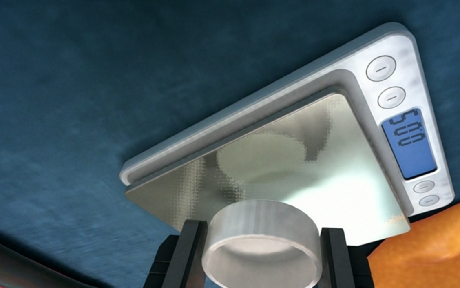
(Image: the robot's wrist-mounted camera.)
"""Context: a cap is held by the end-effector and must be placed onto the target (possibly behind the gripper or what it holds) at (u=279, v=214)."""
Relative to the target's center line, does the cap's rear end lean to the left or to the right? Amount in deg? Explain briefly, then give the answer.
Leading end at (263, 232)
10 mm back along its center line: (262, 256)
If it were straight, that would be at (264, 257)
The difference has a component of 2.3 px to the left
At about 2.83 px/mm, that's 2.3 / 2.83 = 0.8 mm
Its rear end leans asin(0.8 / 10) = 5° that way, so its leading end points to the right
=> 5° left

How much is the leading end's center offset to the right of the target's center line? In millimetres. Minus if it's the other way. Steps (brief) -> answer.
Leading end at (263, 232), target at (279, 214)
Gap along the axis ≈ 19.0 mm
Pushed straight on, it lands at (262, 192)
Its miss has a component of 15.2 px to the left
Scale that way ≈ 2.29 px/mm
Offset = 15.2 / 2.29 = 6.6 mm
=> -6.6

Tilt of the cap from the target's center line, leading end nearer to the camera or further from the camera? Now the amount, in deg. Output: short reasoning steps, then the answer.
Leading end at (263, 232)
10 mm back along its center line: (262, 256)
If it were straight, that would be at (264, 257)
The difference has a component of 1.3 px nearer to the camera
At about 1.29 px/mm, that's 1.3 / 1.29 = 1.0 mm
Its rear end leans asin(1.0 / 10) = 6° that way, so its leading end points further from the camera
=> 6° further

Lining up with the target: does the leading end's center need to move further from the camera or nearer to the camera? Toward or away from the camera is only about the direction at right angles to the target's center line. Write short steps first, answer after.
Leading end at (263, 232), target at (279, 214)
Gap along the axis ≈ 19.0 mm
Pushed straight on, it lands at (262, 192)
Its miss has a component of 23.1 px nearer to the camera
Scale that way ≈ 1.33 px/mm
Offset = 23.1 / 1.33 = 17.4 mm
=> further
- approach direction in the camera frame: [-0.01, -0.74, 0.68]
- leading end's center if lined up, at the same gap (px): (281, 253)
